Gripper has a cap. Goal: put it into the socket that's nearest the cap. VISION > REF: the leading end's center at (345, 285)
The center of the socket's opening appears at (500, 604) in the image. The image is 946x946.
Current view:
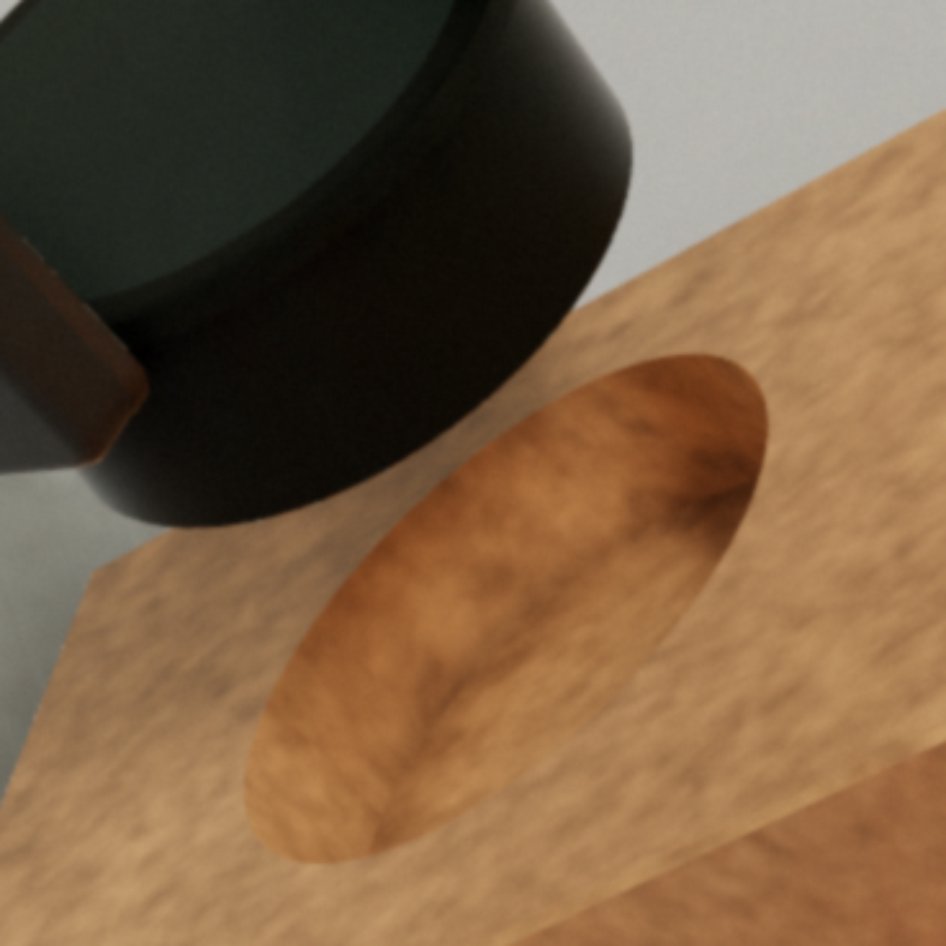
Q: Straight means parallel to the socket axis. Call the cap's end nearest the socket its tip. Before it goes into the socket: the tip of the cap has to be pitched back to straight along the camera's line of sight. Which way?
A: Toward the lens
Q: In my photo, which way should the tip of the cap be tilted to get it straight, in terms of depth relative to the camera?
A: Toward the camera
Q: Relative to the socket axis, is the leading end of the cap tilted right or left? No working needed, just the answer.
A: left
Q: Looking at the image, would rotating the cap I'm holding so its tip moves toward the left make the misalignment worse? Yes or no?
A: Yes
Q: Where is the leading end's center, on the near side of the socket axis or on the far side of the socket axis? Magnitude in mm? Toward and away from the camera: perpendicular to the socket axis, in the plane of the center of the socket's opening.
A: far side, 13.0 mm
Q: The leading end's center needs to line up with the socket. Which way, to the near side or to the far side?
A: near side
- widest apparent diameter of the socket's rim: 675 px
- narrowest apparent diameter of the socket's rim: 273 px
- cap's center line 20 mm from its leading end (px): (188, 73)
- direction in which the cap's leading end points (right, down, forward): [0.53, 0.65, 0.54]
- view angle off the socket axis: 66°
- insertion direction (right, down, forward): [0.66, 0.66, 0.36]
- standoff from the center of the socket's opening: 18.7 mm
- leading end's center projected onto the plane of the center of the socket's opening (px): (524, 473)
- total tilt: 13°
